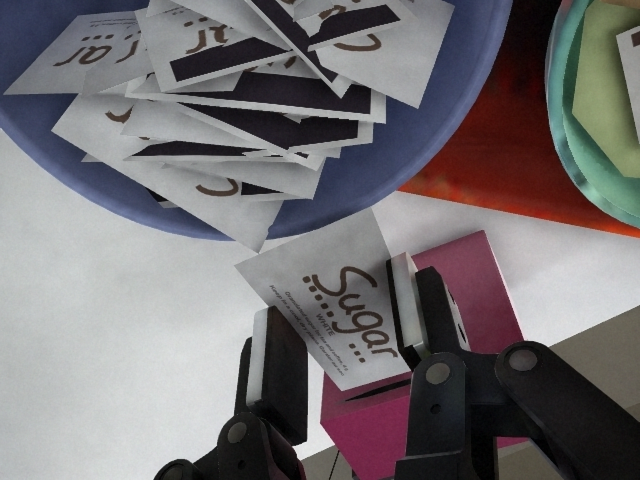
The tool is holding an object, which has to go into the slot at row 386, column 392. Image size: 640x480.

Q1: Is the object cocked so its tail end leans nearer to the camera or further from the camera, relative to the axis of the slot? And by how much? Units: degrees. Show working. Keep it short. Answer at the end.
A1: Leading end at [387, 377]
50 mm back along its center line: [322, 272]
If it were straight, that would be at [319, 264]
The difference has a component of 7.9 px nearer to the camera
At about 1.66 px/mm, that's 7.9 / 1.66 = 4.8 mm
Its tail end leans asin(4.8 / 50) = 6° that way, so its leading end points further from the camera
So: 6 degrees nearer

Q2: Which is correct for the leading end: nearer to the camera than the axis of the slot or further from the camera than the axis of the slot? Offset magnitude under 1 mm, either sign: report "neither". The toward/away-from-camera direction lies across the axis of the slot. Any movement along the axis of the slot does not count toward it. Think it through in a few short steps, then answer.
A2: Leading end at [387, 377], slot at [392, 386]
Gap along the axis ≈ 10.8 mm
Pushed straight in, it lands at [399, 398]
Its miss has a component of 14.0 px nearer to the camera
Scale that way ≈ 2.05 px/mm
Offset = 14.0 / 2.05 = 6.8 mm
So: nearer

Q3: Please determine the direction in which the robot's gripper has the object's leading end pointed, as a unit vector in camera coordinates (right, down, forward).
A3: [0.44, 0.73, 0.53]

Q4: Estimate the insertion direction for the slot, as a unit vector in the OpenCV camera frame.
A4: [0.45, 0.78, 0.44]

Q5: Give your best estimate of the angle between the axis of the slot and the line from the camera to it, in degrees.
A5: 48

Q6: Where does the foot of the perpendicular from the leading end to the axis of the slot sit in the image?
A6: [380, 365]

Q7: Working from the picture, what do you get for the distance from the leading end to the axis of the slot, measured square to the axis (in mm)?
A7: 6.8
